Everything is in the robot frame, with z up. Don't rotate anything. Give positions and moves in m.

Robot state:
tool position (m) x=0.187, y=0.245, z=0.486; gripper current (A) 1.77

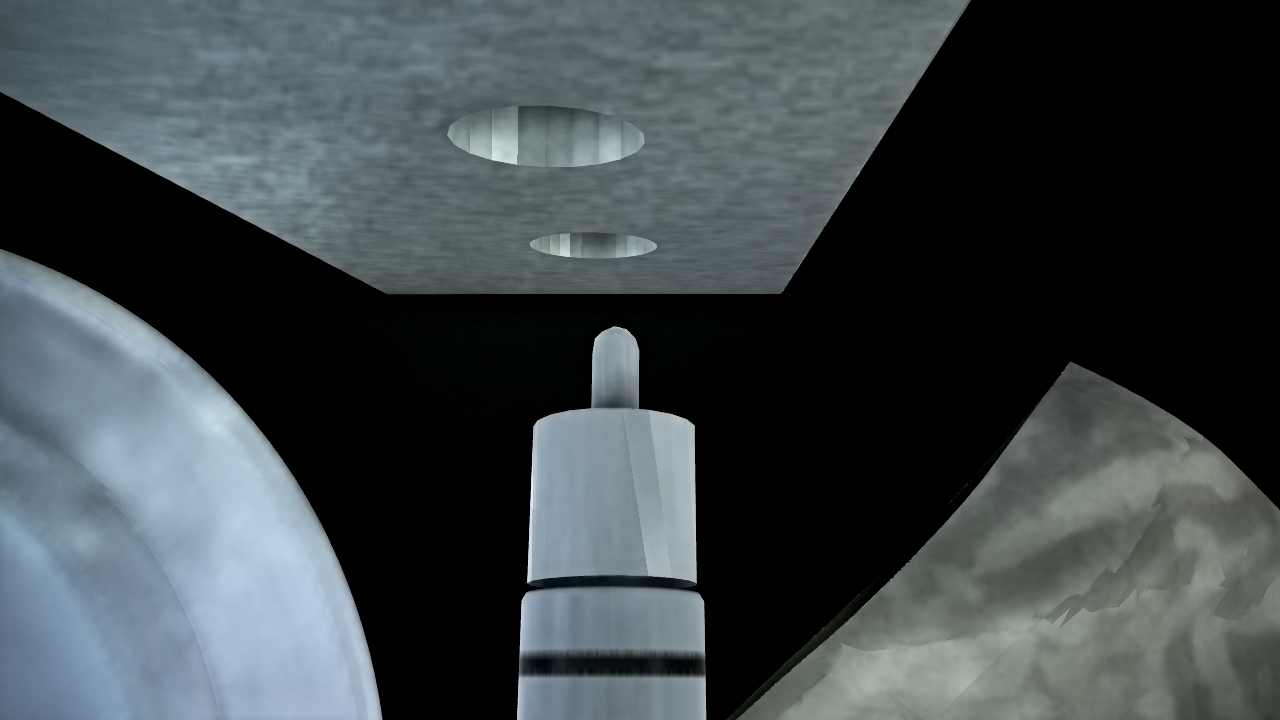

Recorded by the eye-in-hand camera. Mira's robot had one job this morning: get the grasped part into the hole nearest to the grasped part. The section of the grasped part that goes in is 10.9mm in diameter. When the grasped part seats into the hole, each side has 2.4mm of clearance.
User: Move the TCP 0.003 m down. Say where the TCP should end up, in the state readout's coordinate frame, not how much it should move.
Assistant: x=0.187, y=0.245, z=0.483
